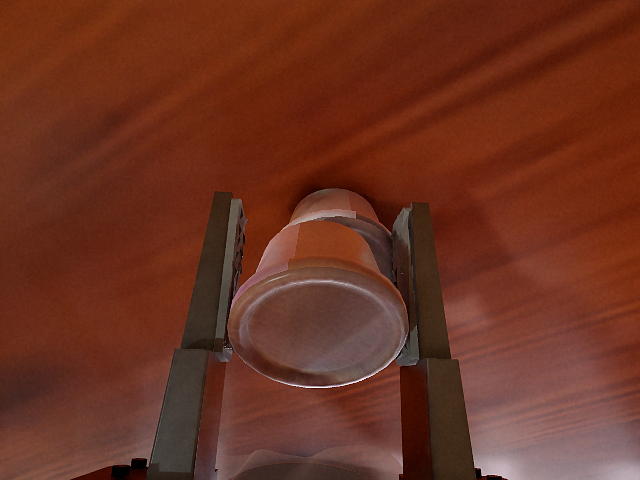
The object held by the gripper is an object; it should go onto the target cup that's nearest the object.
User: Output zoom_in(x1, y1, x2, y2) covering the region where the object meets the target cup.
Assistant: zoom_in(130, 80, 440, 390)
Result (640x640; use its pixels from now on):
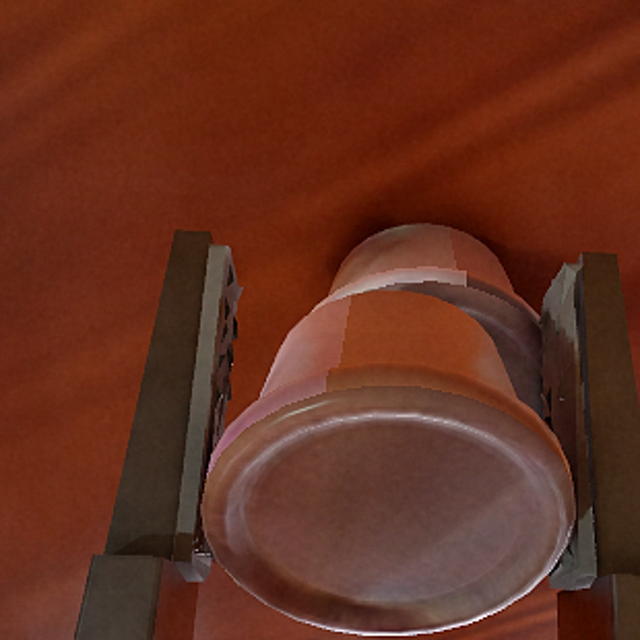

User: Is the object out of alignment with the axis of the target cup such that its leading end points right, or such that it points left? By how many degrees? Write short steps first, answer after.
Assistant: Leading end at (388, 378)
20 mm back along its center line: (388, 492)
If it were straight, that would be at (385, 493)
The difference has a component of 3.3 px right
At about 8.71 px/mm, that's 3.3 / 8.71 = 0.4 mm
Its back end leans asin(0.4 / 20) = 1° that way, so its leading end points left
So: left, 1 degree

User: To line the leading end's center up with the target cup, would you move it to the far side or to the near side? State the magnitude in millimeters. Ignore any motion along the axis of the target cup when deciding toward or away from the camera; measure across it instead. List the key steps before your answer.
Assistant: Leading end at (388, 378), target cup at (422, 399)
Gap along the axis ≈ 8.1 mm
Pushed straight on, it lands at (389, 339)
Its miss has a component of 59.1 px to the near side
Scale that way ≈ 5.26 px/mm
Offset = 59.1 / 5.26 = 11.2 mm
So: far side, 11.2 mm

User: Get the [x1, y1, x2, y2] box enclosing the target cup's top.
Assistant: [284, 286, 563, 492]

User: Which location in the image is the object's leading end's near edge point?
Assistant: (387, 284)

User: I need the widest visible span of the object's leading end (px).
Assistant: 227 px

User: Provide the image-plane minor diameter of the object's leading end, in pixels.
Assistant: 173 px

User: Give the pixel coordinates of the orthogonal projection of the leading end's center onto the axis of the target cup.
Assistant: (423, 438)
